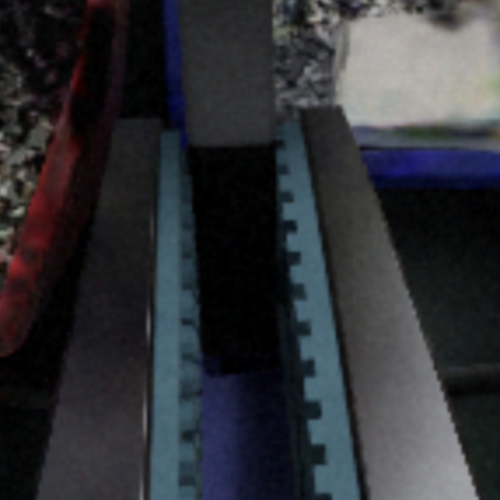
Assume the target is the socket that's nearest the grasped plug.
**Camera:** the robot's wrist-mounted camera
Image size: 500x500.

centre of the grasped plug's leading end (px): [240, 333]
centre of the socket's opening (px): [246, 334]
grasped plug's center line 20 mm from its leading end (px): [234, 194]
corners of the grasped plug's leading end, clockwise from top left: [201, 310], [278, 307], [281, 358], [199, 360]
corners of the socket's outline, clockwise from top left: [200, 306], [285, 291], [295, 363], [204, 379]
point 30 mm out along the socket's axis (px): [194, 171]
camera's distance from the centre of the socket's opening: 12.0 cm
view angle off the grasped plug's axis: 49.9°
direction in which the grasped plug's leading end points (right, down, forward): [0.08, 0.91, 0.40]
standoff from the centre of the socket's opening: 3.5 mm
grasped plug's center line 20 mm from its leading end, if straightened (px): [206, 228]
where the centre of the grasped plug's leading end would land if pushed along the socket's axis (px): [245, 349]

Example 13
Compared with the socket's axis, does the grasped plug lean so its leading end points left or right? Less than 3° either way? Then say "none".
left

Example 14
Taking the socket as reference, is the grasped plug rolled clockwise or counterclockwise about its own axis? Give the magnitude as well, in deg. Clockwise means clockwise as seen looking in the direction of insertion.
2.1° clockwise

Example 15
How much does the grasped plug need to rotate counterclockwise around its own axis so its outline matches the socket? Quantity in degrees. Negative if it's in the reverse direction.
+2.1

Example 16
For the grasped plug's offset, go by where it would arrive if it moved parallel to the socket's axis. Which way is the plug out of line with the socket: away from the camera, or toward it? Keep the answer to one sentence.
It is out of line toward the camera.

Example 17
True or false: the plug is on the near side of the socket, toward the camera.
True

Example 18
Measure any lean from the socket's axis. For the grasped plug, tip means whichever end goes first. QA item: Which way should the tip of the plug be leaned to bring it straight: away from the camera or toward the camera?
The tip should be leaned 13.1° away from the camera.

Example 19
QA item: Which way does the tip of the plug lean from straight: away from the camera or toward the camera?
The tip leans 13.1° toward the camera.
